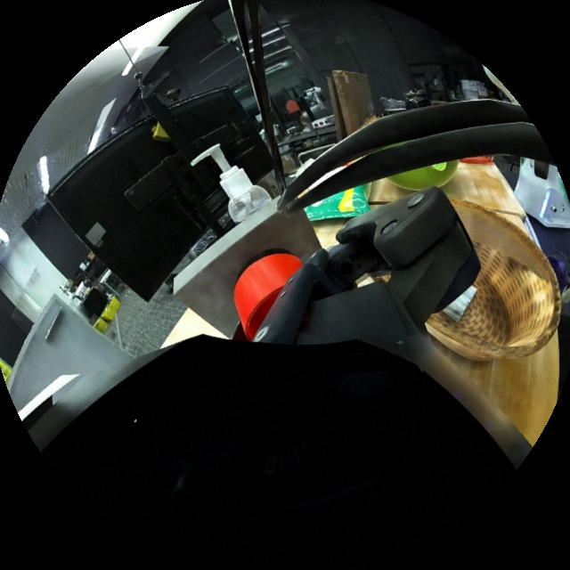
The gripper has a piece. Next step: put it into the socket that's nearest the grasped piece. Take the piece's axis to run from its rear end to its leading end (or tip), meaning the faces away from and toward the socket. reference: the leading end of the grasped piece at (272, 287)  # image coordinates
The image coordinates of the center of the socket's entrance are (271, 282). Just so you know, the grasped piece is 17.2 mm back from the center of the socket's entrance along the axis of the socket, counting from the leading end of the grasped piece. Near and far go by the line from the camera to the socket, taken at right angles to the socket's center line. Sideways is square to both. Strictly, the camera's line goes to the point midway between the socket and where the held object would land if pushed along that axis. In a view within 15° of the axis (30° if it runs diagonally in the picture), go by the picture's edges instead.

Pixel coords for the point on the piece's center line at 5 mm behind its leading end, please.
(275, 291)

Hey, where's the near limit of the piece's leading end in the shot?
(252, 262)

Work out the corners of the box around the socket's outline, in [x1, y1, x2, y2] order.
[235, 248, 303, 312]

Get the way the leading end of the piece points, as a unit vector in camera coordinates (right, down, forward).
[-0.42, -0.59, 0.69]

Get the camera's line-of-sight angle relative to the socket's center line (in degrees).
38°

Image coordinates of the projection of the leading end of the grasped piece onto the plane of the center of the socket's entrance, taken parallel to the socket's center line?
(264, 276)

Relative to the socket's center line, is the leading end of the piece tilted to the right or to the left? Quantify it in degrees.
Right, 4°

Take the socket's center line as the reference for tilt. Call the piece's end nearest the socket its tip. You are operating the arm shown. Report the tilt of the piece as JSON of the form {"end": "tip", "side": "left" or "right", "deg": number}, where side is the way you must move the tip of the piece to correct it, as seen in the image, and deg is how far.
{"end": "tip", "side": "left", "deg": 4}

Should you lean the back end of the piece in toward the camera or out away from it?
toward

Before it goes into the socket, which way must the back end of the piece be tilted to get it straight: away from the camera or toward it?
The back end must be tilted 6° toward the camera.

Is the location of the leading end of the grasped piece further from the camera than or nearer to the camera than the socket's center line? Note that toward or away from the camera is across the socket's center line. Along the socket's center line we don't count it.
Nearer
